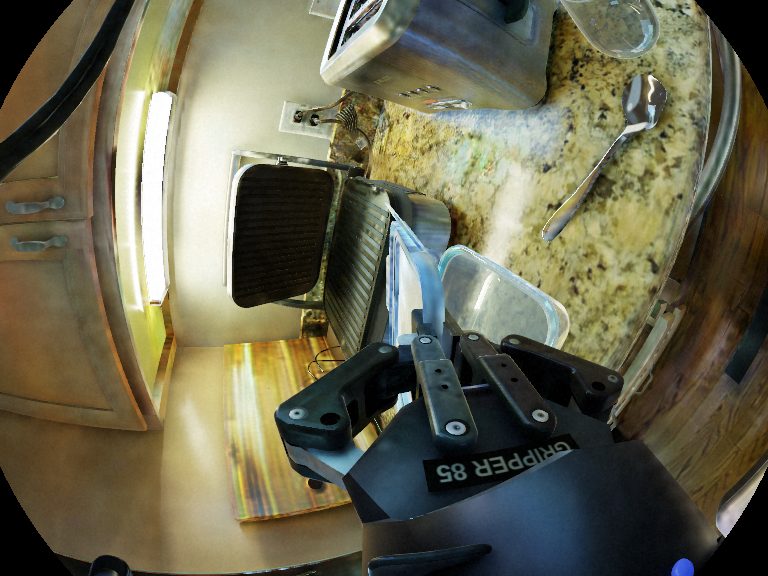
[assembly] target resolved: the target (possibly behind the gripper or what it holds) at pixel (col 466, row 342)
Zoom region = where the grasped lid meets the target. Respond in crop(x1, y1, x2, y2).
crop(310, 150, 690, 530)
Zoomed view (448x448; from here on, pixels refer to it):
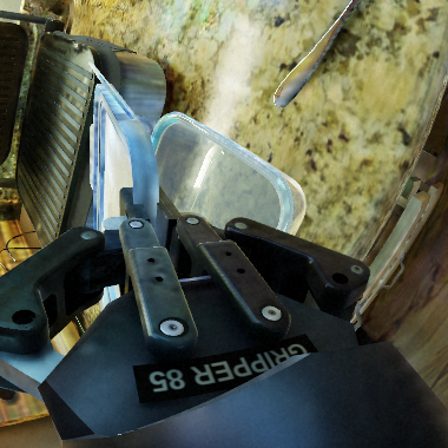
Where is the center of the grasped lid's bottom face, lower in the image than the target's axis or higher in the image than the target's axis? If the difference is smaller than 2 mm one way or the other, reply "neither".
Higher
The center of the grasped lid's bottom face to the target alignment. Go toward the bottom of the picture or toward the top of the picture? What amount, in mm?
14 mm down
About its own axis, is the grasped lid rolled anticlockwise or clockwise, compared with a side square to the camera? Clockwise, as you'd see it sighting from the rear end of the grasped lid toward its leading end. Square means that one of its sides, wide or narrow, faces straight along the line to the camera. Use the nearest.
Clockwise
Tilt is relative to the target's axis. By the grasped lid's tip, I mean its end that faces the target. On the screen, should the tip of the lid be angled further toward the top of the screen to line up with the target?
Yes
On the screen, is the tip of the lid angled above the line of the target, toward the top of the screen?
No
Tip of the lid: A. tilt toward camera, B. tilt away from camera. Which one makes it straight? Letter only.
B
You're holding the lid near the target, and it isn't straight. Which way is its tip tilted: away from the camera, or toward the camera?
toward
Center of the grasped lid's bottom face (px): x=120, y=215
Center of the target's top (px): x=184, y=227
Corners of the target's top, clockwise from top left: x=160, y=101, x=305, y=190, x=202, y=359, x=114, y=244
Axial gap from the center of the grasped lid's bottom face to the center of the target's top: 64 mm
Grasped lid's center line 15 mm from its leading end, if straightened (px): x=102, y=216
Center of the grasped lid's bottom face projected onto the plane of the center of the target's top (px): x=184, y=210
